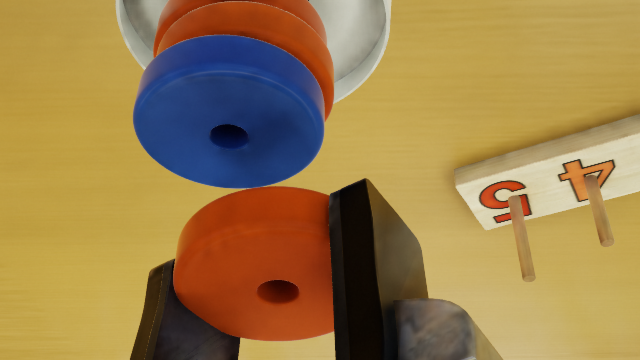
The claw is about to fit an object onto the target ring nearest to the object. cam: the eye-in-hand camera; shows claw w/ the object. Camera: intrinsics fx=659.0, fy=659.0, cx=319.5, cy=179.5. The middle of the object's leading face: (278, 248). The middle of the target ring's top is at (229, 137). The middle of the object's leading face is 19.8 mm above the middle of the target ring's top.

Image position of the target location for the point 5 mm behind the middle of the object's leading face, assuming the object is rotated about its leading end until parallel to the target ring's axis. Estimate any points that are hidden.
(277, 272)

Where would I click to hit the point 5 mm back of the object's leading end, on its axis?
(278, 270)

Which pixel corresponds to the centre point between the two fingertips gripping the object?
(279, 248)

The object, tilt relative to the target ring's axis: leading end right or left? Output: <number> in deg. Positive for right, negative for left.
-0.9

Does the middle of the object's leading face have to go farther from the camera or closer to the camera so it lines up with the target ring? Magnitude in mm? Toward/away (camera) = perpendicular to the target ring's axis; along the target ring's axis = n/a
Closer, 7.7 mm

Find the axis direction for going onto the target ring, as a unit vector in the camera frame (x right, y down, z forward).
[0.00, -0.81, 0.59]

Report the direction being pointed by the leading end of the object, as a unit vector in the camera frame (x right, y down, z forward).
[-0.03, -0.73, 0.68]

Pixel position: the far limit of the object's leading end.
(272, 302)

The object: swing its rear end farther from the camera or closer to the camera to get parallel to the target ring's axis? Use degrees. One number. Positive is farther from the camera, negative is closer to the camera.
7.2

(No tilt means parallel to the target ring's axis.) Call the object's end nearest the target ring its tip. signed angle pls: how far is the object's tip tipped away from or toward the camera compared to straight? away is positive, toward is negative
+7.2°
